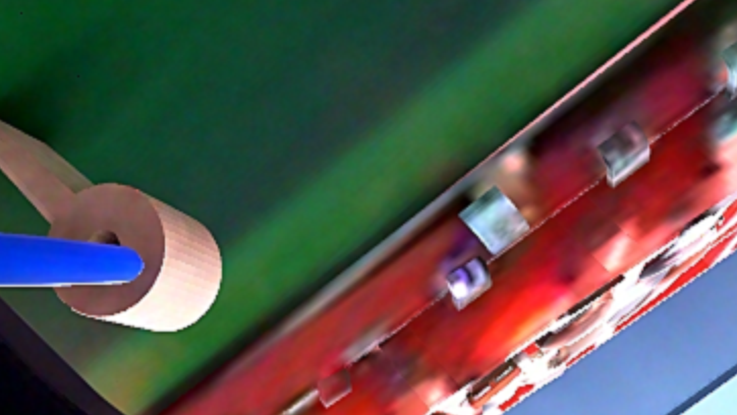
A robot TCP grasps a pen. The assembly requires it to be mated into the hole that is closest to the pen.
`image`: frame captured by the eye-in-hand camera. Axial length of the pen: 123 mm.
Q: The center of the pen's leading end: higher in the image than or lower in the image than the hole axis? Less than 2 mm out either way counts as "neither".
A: neither
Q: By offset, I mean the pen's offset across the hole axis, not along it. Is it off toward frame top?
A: No
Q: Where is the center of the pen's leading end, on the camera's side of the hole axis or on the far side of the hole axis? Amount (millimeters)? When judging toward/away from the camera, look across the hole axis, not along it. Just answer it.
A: camera's side, 9 mm
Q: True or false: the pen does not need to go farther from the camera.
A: False
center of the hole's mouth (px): [103, 248]
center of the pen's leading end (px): [136, 265]
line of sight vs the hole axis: 28 degrees
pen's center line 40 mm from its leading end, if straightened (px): [28, 227]
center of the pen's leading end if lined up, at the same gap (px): [96, 246]
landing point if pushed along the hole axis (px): [142, 267]
